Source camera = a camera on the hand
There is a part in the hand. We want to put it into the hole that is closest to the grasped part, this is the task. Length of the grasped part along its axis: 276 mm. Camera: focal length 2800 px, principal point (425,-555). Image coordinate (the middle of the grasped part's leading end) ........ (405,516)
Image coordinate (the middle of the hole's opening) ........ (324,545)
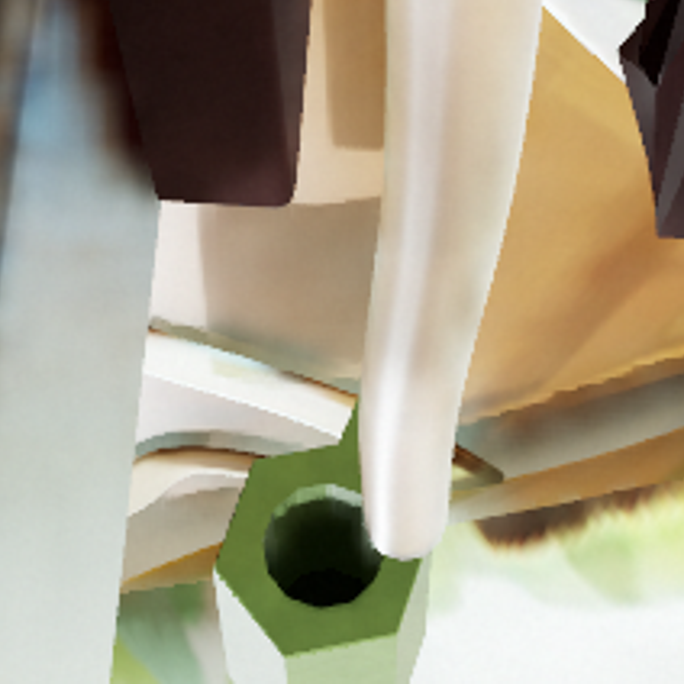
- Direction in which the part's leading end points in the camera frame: [-0.02, 0.51, 0.86]
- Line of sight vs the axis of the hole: 15°
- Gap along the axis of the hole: 23.4 mm
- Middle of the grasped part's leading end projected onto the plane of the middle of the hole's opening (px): (402,574)
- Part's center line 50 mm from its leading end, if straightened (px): (413,365)
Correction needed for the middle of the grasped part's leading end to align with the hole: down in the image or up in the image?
Up
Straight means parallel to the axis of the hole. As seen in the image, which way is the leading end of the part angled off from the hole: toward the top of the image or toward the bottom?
top
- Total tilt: 6°
